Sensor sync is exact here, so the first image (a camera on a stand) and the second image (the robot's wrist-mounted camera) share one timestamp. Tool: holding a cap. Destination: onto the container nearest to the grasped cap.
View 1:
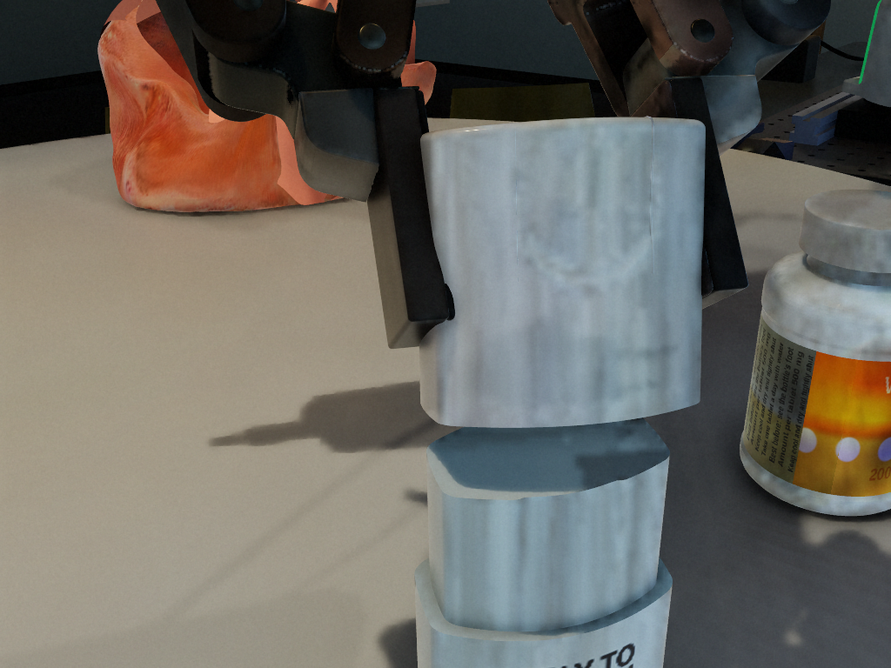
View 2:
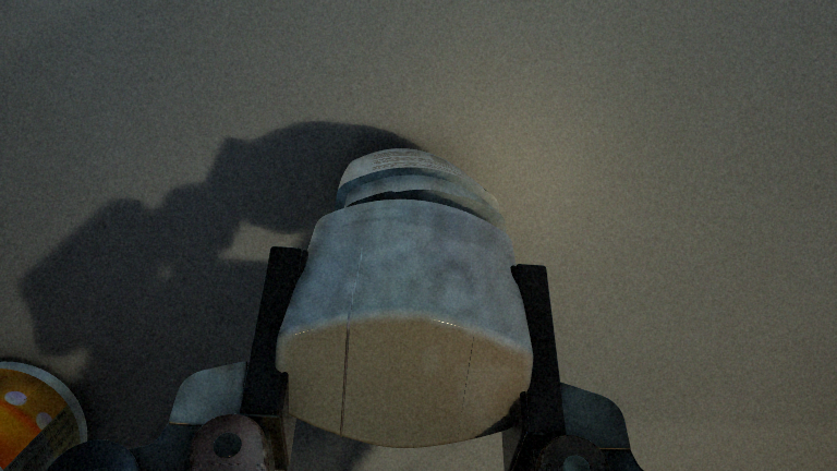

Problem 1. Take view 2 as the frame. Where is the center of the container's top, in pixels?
[423, 242]

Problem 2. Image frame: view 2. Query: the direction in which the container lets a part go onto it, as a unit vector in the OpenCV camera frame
[-0.06, -0.19, 0.98]

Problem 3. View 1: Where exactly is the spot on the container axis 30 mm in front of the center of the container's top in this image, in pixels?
[552, 282]

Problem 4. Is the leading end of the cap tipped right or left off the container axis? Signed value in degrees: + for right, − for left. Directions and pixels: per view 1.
3

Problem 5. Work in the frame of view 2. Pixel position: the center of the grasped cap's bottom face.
[411, 259]

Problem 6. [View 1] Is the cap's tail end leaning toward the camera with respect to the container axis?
No

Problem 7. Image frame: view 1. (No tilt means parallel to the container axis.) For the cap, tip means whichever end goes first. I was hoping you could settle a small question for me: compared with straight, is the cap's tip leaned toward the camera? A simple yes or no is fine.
Yes

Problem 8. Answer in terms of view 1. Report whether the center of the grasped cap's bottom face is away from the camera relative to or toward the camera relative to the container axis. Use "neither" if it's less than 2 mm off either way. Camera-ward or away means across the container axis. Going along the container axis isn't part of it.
Away

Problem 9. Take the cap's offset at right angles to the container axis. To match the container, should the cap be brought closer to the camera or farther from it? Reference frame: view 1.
Closer

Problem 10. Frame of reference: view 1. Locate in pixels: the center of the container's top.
[546, 448]

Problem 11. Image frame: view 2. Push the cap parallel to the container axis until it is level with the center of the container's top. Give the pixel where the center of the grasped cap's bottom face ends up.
[410, 253]

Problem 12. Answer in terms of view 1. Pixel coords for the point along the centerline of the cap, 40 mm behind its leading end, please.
[553, 158]

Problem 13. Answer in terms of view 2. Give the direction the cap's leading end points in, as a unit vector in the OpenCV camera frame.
[0.01, -0.45, 0.89]

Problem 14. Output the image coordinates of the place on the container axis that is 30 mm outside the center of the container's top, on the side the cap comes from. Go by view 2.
[433, 272]

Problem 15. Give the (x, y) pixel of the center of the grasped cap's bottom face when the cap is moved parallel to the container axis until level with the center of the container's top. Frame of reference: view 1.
[557, 436]

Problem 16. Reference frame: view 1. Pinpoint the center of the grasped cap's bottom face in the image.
[558, 403]

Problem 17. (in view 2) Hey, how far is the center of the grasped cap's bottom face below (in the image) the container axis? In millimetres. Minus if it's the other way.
2.6
